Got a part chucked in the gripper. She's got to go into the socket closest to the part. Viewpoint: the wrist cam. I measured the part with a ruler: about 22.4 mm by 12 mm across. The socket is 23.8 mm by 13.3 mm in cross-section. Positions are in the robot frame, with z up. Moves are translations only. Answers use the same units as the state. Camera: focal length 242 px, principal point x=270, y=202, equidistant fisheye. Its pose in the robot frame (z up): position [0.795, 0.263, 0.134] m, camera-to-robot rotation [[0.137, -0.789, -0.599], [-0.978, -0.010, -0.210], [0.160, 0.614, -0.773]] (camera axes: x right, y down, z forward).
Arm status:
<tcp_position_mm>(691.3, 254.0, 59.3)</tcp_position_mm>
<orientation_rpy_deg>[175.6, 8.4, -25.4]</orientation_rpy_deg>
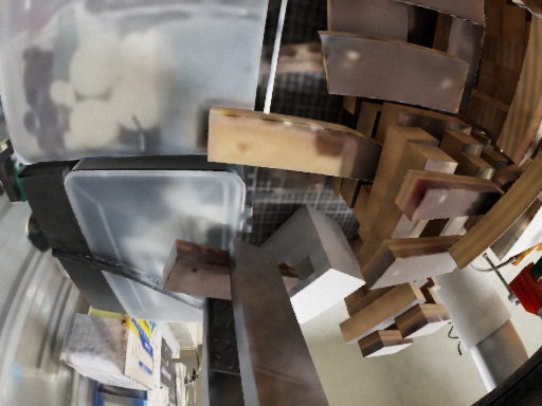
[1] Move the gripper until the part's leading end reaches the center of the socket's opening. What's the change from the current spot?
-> (-6.0, -12.4, -10.8)
